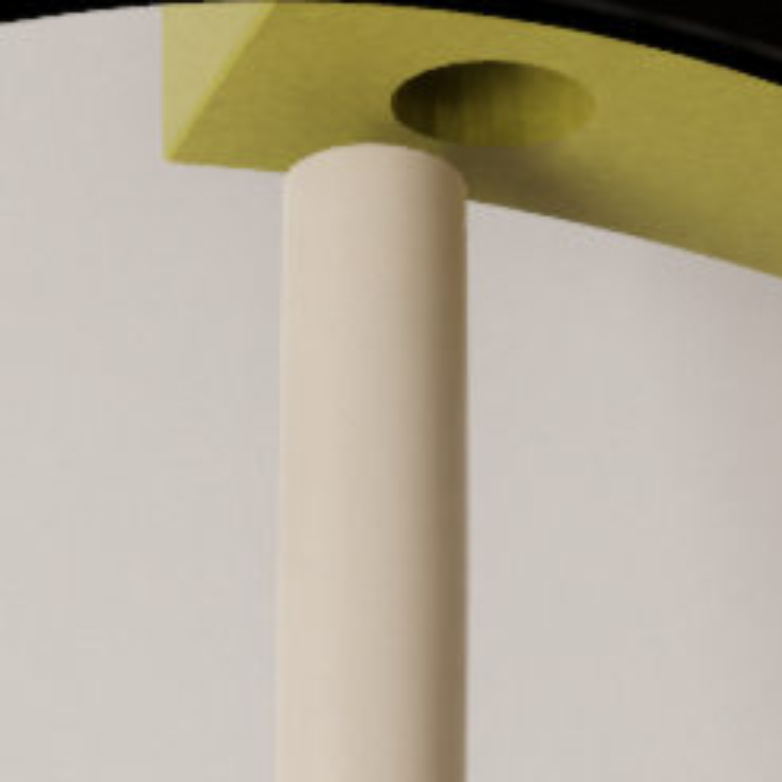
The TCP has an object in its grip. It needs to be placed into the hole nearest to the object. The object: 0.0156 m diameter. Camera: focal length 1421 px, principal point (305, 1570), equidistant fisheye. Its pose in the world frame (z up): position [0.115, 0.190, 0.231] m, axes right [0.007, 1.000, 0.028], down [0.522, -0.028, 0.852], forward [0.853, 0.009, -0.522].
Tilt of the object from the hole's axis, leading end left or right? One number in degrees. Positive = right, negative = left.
1
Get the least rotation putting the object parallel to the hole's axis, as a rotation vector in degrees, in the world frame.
[-1, 5, 2]
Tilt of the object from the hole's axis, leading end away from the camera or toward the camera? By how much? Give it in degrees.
away, 6°
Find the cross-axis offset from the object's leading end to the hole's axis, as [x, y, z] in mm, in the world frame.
[-1.3, 10.2, 2.3]
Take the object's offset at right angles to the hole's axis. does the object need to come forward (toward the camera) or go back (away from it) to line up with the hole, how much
forward, 1.5 mm
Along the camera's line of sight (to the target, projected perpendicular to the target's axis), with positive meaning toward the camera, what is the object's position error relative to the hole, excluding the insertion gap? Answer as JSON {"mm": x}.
{"mm": -1.5}
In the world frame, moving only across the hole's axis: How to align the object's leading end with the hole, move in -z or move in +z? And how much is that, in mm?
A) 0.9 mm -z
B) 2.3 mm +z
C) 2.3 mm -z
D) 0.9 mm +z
B
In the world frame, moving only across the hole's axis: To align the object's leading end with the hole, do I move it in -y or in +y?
+y
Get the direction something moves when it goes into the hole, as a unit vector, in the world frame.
[-0.87, 0.00, -0.50]
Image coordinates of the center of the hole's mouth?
(492, 105)
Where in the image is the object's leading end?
(374, 187)
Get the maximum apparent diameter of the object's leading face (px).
182 px
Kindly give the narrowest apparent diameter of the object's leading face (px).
83 px
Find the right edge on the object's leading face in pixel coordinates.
(466, 188)
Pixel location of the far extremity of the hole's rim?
(490, 147)
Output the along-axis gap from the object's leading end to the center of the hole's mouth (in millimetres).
8.6 mm
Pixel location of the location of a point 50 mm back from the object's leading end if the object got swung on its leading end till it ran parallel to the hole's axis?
(386, 689)
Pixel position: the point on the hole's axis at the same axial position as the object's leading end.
(496, 180)
